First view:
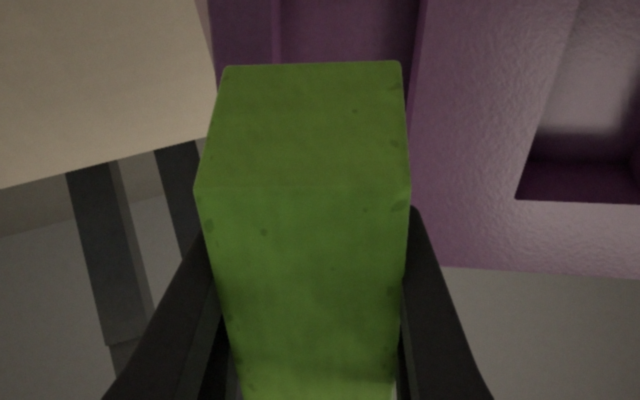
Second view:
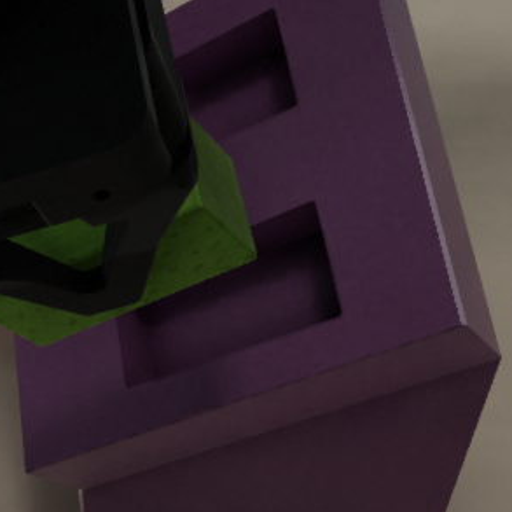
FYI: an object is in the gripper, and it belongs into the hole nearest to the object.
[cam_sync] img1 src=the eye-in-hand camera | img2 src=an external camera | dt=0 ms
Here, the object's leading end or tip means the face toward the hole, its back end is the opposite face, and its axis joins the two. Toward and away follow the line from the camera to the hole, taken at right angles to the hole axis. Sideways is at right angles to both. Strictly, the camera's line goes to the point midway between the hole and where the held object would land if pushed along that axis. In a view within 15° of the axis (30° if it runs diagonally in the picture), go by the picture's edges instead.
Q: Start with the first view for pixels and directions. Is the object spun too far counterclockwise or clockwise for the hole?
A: Counterclockwise
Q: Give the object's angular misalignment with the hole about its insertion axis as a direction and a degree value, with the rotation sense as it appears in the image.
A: anticlockwise 3 deg
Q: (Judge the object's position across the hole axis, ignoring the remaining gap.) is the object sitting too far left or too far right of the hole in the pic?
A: too far left
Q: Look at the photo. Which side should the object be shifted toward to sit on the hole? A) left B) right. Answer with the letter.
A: B
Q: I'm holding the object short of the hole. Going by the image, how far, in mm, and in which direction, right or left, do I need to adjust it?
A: 2.9 mm, right
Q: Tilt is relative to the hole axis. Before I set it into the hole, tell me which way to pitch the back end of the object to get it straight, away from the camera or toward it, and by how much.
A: Toward the camera by 3°
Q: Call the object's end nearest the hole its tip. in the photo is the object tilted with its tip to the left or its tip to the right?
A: left
